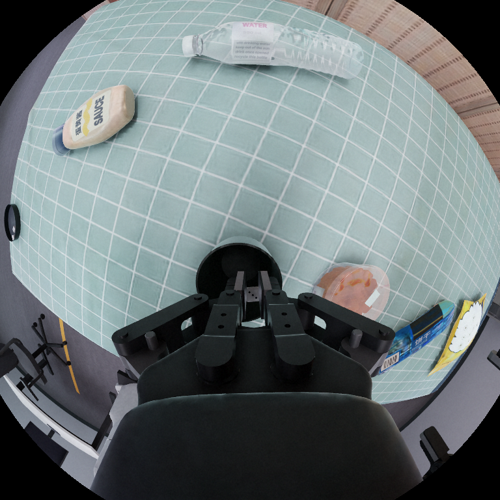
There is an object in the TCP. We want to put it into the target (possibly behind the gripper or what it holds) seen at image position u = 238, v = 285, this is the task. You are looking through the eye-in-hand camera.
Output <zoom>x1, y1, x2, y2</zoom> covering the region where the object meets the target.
<zoom>170, 170, 370, 370</zoom>
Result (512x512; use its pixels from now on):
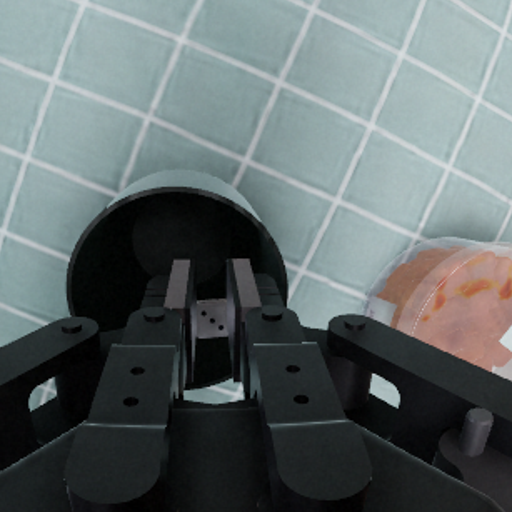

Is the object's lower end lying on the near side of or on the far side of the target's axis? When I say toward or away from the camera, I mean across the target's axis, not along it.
Far side

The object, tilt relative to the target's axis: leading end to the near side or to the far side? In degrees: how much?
Far side, 18°
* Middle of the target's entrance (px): (176,297)
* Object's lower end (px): (211,315)
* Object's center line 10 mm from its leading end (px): (212,320)
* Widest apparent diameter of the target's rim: 212 px
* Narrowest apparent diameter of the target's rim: 193 px
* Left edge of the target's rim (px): (70,294)
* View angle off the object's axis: 8°
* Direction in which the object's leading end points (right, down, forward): [0.00, 0.08, 1.00]
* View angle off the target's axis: 24°
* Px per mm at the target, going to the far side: 2.7
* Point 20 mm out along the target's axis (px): (173,323)
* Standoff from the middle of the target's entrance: 4.7 mm
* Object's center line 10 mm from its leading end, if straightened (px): (212,329)
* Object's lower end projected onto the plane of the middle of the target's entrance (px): (211,309)
